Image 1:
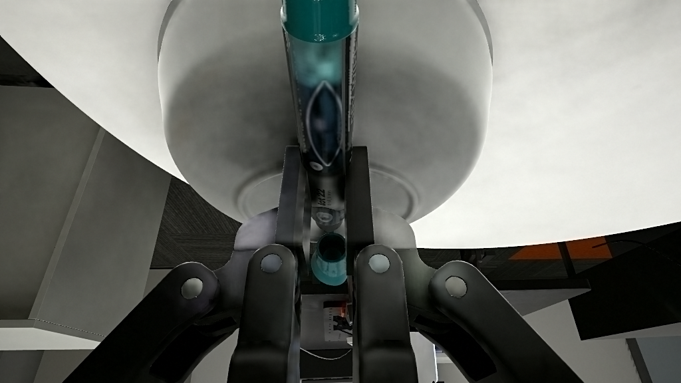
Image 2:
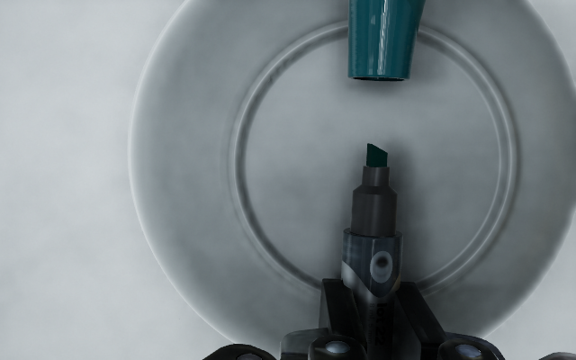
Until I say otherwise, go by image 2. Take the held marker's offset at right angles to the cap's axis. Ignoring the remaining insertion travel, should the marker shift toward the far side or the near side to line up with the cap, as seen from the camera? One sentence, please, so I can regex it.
It should shift toward the near side.
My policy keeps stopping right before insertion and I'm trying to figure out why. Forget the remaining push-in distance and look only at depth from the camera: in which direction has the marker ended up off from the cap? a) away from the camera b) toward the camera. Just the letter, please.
a
